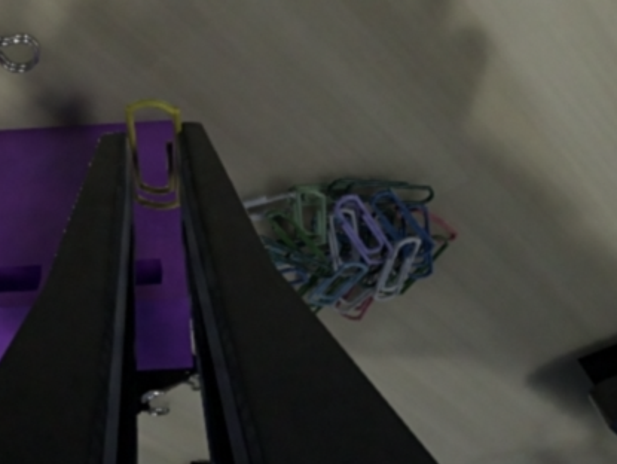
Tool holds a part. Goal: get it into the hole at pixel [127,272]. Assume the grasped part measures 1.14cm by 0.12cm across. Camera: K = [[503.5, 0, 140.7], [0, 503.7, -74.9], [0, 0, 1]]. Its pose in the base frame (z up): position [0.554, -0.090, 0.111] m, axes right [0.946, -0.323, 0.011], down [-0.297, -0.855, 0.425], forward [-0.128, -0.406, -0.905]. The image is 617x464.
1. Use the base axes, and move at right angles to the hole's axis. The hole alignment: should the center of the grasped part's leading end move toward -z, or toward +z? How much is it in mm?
6.3 mm +z

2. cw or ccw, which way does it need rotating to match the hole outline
ccw

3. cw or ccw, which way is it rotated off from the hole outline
cw

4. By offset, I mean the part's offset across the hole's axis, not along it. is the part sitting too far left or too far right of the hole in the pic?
too far right

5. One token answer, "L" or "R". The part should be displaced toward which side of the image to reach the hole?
L

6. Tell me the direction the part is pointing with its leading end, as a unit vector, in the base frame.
[-0.25, -0.94, -0.22]

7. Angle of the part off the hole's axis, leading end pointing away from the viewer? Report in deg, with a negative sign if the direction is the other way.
13

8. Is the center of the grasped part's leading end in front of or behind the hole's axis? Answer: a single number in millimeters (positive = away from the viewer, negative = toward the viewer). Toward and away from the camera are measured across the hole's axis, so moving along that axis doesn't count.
5.6

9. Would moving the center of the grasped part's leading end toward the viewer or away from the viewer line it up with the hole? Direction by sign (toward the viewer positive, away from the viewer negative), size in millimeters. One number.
5.6

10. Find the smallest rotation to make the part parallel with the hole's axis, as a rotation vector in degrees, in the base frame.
[-12, 3, 0]

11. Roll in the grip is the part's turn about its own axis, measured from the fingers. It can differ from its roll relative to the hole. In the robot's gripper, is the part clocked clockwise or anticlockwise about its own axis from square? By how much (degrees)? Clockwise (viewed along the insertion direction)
10 deg clockwise

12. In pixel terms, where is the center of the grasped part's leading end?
[157, 206]

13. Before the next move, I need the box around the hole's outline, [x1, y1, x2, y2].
[91, 258, 163, 287]

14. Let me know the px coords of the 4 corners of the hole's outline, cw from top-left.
[93, 262], [162, 258], [163, 283], [91, 287]

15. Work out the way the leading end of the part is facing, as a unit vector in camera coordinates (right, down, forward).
[0.06, 0.79, 0.62]

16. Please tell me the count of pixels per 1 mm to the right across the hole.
4.5

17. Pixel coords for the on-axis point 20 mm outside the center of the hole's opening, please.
[119, 212]

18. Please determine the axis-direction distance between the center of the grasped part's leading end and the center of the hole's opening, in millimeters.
12.4

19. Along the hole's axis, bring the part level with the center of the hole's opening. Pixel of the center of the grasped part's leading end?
[160, 242]

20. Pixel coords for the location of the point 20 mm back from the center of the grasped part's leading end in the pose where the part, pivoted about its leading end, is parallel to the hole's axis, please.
[151, 141]

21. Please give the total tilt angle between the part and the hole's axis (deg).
13
